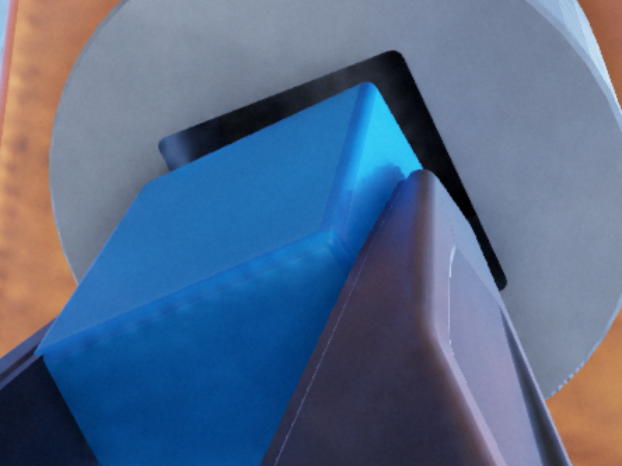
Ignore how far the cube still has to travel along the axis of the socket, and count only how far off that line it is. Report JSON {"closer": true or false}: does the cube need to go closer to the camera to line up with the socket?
{"closer": true}
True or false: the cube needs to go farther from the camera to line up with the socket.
False
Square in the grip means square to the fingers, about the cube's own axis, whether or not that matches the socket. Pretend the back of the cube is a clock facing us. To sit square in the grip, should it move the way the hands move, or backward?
It should move the way the hands move, 5.2°.
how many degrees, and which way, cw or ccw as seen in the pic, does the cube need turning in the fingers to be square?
5.2° cw
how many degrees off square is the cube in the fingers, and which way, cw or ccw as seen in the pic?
5.2° ccw
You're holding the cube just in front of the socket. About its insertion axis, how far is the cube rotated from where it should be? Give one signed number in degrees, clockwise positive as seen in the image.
-4.2°
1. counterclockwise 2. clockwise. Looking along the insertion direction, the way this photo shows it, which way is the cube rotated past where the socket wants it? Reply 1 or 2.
1
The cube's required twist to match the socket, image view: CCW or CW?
CW
